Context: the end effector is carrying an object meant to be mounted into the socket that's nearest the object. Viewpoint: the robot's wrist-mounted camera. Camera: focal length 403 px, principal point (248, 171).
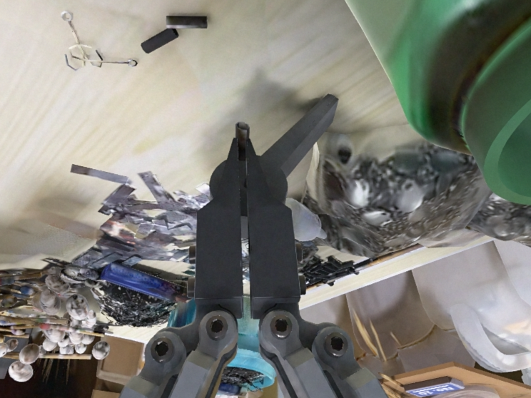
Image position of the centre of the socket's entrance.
(248, 183)
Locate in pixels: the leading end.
(241, 156)
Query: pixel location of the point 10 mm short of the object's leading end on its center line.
(242, 136)
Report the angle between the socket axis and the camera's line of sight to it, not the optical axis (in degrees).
36 degrees
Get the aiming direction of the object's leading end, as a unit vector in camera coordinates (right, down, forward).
[-0.03, 0.69, 0.72]
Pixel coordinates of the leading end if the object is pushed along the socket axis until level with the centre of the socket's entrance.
(241, 186)
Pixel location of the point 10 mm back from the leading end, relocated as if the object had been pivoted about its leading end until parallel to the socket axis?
(242, 138)
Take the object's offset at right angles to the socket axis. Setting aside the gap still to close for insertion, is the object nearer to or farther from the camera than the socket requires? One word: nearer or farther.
nearer
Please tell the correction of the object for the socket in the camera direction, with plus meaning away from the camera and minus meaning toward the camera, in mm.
+1.5 mm
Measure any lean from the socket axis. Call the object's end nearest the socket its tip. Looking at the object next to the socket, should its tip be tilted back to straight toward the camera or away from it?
Its tip should be tilted back away from the camera.
